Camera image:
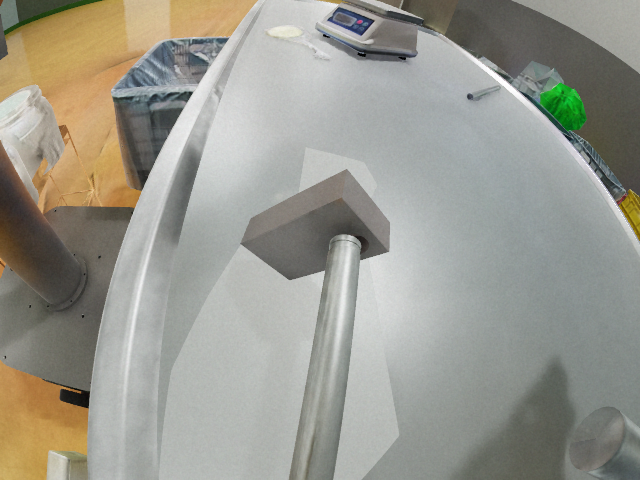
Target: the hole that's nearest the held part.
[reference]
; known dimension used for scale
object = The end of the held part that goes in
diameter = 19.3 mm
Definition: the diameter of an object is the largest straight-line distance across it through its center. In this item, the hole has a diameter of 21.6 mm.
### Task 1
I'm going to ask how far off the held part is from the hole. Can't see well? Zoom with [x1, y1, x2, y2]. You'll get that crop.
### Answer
[230, 180, 430, 380]
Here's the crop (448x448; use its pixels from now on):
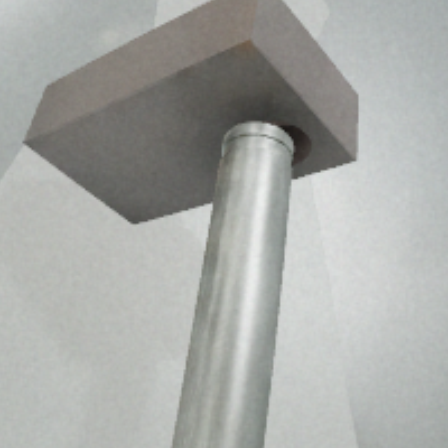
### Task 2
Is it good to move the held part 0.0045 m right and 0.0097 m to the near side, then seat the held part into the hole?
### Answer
No. That move goes the wrong way. Shift the held part 0.0045 m right and 0.0097 m to the far side. Then slide it straight in.
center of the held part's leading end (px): (258, 142)
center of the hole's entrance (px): (274, 144)
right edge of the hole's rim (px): (311, 149)
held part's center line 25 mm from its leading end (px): (249, 221)
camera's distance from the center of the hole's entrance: 18.8 cm
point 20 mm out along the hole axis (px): (267, 202)
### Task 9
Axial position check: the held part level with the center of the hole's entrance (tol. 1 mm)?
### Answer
no
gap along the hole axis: 0.0074 m
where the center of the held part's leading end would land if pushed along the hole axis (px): (261, 121)
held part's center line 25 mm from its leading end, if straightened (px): (247, 220)
